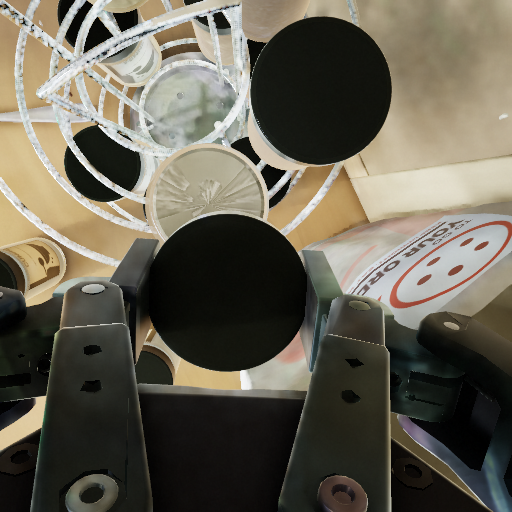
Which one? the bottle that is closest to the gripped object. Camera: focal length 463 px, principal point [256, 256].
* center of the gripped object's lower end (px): [228, 285]
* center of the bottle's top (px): [208, 204]
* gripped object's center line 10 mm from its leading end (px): [228, 293]
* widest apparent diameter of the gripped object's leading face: 151 px
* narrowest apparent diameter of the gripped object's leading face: 146 px
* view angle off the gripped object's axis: 13°
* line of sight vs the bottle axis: 4°
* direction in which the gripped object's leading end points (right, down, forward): [-0.05, -0.16, 0.99]

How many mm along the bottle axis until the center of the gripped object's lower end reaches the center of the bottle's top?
Can't tell exactly from nearly end-on: roughly 22 to 39 mm. A side view would settle it.
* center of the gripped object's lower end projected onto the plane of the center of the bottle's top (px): [230, 269]
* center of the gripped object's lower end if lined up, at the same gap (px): [202, 208]

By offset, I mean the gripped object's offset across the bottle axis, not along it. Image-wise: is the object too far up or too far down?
Too far down

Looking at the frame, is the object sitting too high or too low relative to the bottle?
Too low
